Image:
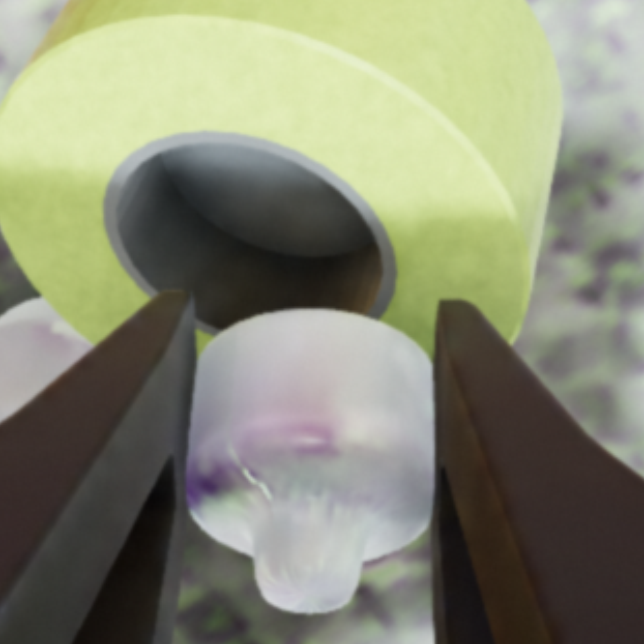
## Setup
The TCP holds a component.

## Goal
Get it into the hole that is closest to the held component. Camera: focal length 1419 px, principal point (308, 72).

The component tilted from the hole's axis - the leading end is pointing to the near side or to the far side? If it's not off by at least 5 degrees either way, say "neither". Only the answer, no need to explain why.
neither
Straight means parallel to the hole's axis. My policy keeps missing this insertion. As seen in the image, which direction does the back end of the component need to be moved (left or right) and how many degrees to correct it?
Left, 13 degrees
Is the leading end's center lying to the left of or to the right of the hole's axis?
right
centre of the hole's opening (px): (247, 248)
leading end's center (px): (315, 379)
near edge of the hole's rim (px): (277, 154)
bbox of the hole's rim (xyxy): [117, 143, 382, 342]
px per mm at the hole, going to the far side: 6.7
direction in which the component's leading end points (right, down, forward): [0.04, -0.69, 0.73]
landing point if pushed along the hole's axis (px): (345, 288)
